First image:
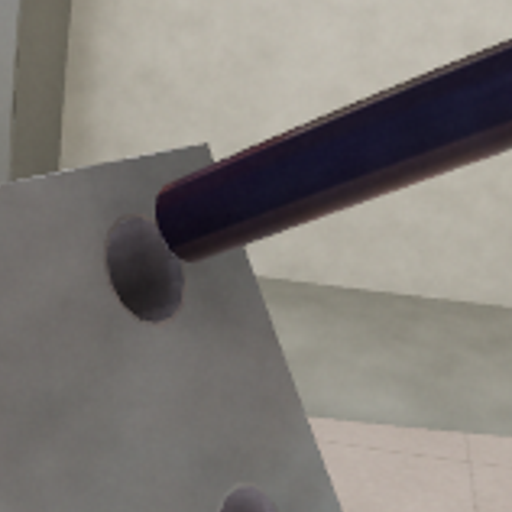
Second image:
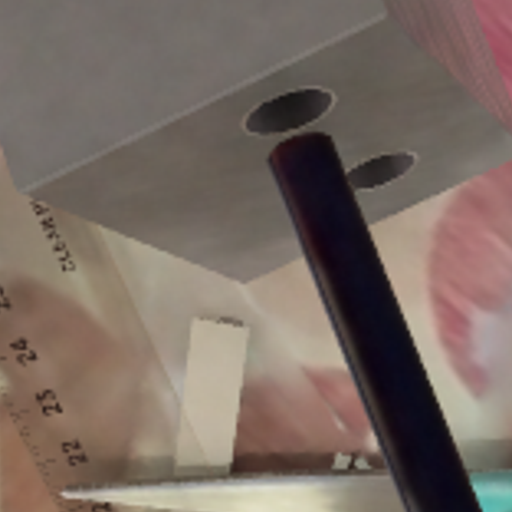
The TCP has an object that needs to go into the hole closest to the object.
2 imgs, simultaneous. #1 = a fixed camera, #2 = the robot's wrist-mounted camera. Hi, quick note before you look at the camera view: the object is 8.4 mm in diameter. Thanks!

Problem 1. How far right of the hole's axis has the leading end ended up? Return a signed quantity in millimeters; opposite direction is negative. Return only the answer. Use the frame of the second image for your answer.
-0.4
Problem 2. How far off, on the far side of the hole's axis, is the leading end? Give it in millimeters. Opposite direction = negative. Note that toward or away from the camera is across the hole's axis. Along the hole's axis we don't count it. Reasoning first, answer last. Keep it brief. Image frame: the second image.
The second image: leading end at [298, 147], hole at [289, 112]
The first image: leading end at [180, 224], hole at [146, 269]
Let g be the gap along the axis, d the offset away from the second image's camera, and s the offset to the right in the second image
s ≈ -0.4 mm
In the second image it looks 4.2 mm out along the axis: 0.92 g + 0.39 d = 4.2
In the first image it looks -3.1 mm across the axis (down is positive): 0.96 d + 0.26 s = -3.1
Solving: g = 5.9 mm, d = -3.1 mm
So: -3.1
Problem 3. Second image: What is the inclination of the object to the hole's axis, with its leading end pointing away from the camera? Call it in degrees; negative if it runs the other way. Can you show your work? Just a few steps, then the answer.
If it were straight, the object would be seen about 68° from end-on
It's seen about 67° from end-on
Its back end leans 68 - 67 = 1° toward the camera, so its leading end points away from the camera
So: 1
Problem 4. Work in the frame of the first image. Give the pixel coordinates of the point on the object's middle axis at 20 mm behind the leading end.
[355, 154]
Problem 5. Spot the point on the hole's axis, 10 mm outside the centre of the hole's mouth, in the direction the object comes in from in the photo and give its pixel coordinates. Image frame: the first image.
[221, 243]
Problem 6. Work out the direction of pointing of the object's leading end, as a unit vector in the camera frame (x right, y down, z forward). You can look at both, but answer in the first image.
[-0.84, 0.29, 0.47]
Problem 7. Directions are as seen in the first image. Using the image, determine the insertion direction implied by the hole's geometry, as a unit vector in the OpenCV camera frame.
[-0.83, 0.26, 0.49]
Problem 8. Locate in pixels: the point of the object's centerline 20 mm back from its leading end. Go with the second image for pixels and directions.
[358, 298]
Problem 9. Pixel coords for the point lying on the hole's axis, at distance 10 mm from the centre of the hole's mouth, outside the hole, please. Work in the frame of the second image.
[316, 186]
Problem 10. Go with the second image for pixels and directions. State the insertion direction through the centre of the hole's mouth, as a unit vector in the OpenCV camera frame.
[-0.36, -0.92, 0.16]
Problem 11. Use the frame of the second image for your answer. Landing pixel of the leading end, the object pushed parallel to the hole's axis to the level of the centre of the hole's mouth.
[282, 103]
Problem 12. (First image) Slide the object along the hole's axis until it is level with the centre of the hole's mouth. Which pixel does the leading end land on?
[139, 240]
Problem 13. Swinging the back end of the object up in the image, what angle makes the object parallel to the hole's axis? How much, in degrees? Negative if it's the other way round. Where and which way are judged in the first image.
-1
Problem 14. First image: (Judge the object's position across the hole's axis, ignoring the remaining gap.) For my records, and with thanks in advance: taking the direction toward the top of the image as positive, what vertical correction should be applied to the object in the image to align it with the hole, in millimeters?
-3.1 mm
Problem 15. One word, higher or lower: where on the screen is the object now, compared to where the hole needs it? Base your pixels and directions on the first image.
higher
